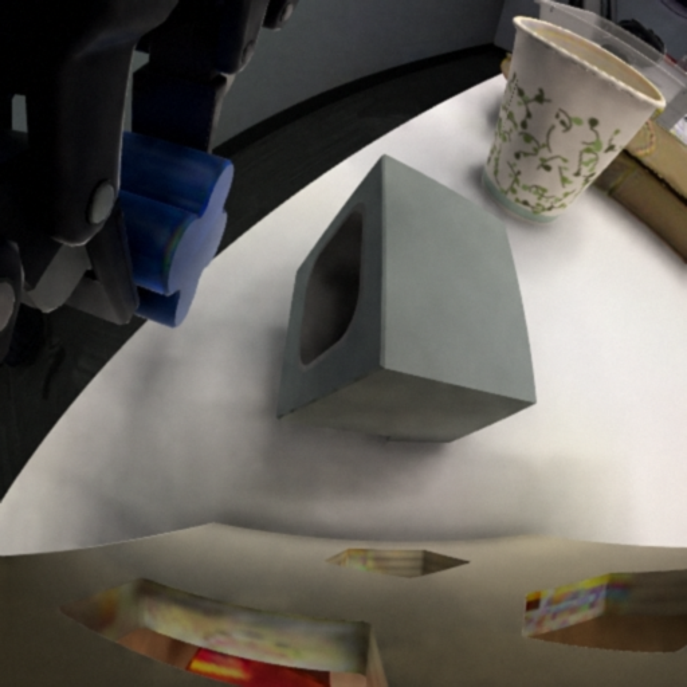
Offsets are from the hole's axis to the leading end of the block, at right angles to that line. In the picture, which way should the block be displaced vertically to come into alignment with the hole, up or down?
Down
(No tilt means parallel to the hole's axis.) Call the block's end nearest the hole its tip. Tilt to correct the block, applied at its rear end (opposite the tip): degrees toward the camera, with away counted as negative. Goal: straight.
9°
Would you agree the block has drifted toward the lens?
Yes
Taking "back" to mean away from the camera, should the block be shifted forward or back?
back
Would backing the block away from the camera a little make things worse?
No
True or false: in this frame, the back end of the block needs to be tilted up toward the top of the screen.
False
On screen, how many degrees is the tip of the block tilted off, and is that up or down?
3°, down
